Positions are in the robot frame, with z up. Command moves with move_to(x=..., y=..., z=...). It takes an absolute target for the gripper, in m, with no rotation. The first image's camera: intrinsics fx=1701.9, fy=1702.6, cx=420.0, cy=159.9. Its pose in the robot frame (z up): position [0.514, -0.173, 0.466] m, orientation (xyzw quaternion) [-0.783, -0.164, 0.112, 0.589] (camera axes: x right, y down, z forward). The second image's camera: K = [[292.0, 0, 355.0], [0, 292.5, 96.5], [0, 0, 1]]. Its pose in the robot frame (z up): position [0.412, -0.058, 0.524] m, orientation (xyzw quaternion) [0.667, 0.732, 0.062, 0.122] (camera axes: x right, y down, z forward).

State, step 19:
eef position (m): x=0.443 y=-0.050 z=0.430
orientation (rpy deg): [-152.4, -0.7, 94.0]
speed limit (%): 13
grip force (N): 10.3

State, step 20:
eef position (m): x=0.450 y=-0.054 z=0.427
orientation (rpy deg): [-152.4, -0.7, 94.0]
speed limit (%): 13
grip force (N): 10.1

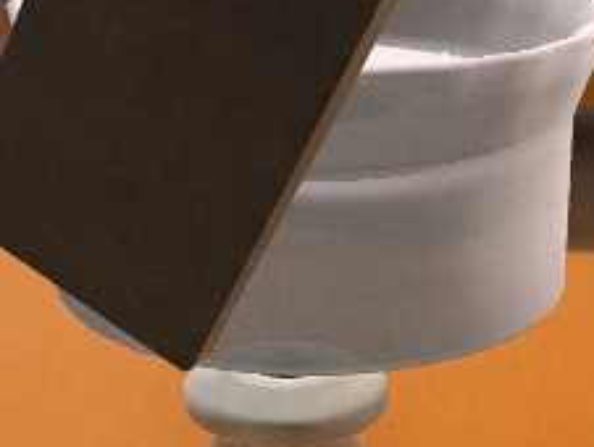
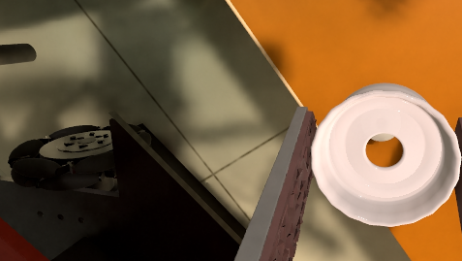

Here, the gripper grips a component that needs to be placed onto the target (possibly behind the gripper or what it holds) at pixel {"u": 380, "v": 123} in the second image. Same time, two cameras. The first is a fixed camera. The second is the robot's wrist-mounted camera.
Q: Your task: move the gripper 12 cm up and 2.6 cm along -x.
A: move_to(x=0.424, y=-0.054, z=0.547)
